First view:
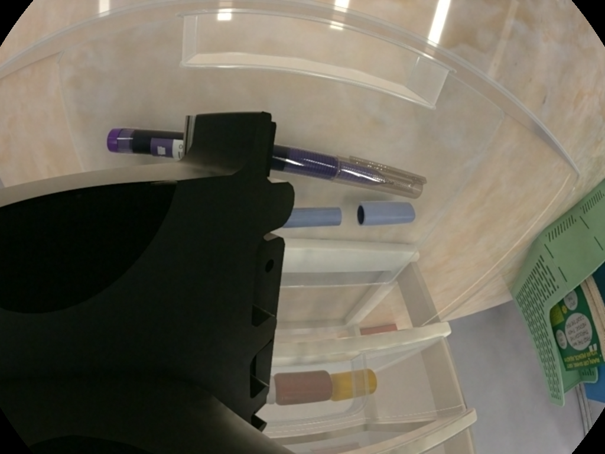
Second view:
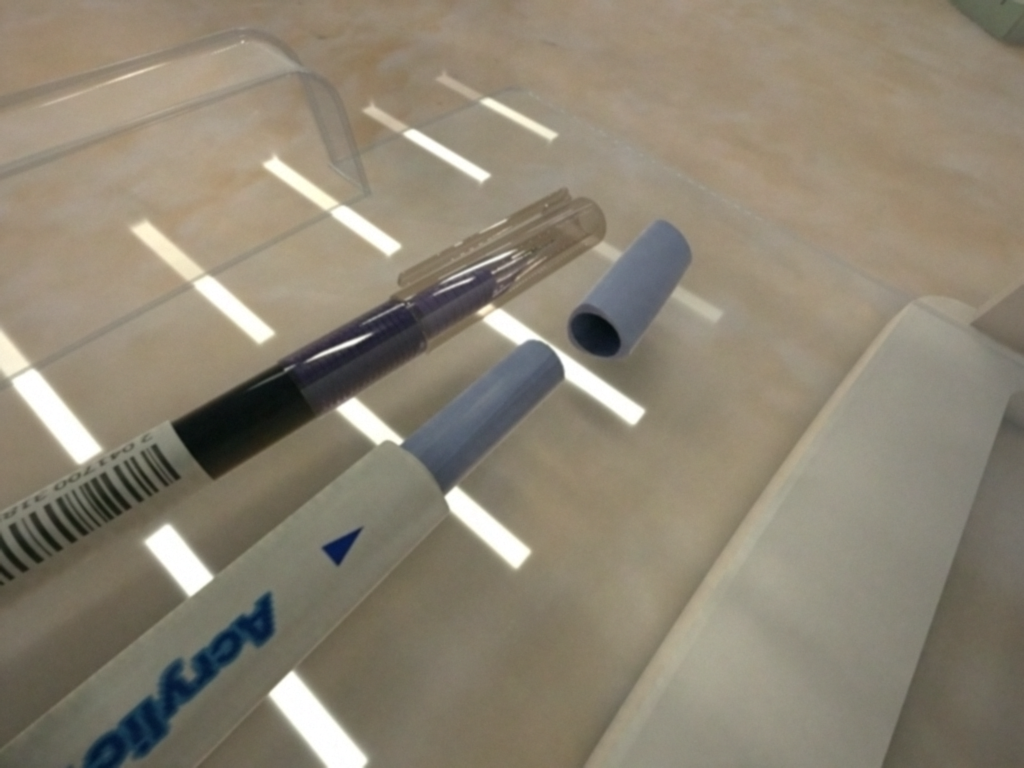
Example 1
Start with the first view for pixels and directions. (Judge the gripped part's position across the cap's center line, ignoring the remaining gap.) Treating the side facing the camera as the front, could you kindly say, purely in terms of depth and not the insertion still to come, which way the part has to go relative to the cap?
Toward the back

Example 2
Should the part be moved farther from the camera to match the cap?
Yes

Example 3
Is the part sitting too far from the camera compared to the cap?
No

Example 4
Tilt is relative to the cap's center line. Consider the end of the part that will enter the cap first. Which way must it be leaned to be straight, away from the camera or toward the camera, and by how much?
Toward the camera, 7.3°
